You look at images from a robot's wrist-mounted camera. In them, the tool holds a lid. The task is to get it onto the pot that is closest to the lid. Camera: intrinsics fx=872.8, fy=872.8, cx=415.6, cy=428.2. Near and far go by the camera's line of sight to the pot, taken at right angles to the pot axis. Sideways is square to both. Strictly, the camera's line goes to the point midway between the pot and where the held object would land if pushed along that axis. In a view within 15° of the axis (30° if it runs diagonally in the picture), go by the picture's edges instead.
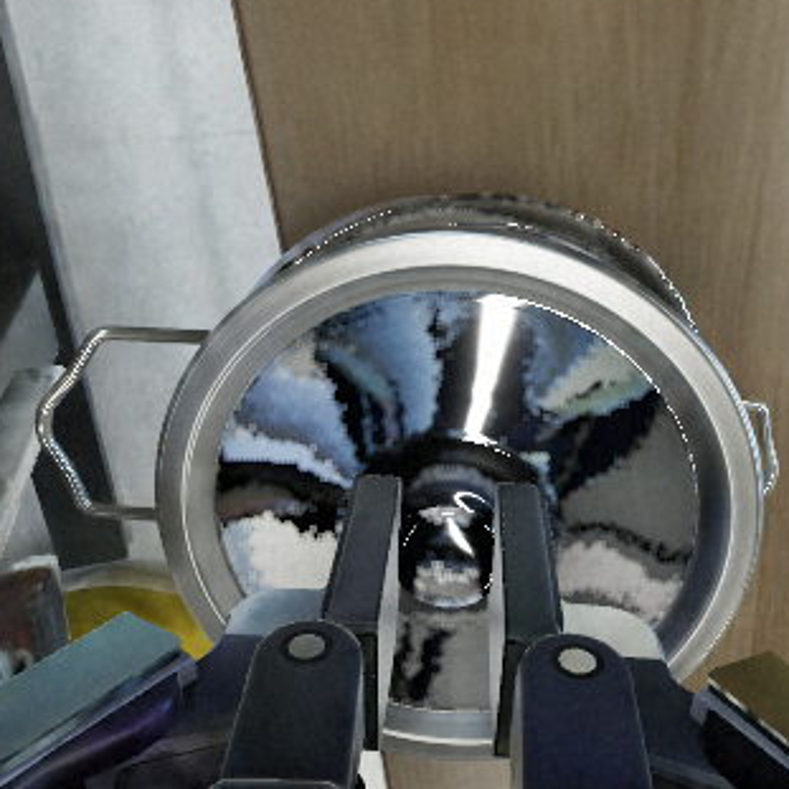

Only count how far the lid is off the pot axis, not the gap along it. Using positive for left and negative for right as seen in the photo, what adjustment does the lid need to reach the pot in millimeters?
-6 mm
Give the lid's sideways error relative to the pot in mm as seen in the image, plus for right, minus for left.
-6 mm
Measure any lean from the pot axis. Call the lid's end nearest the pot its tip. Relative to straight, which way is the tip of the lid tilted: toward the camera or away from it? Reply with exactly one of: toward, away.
away
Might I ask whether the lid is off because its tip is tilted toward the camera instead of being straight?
No
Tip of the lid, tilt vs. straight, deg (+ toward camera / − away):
-10°
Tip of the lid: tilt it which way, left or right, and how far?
16° to the left
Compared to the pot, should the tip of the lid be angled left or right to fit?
Left.
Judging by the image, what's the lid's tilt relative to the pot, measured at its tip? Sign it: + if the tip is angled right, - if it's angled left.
16°
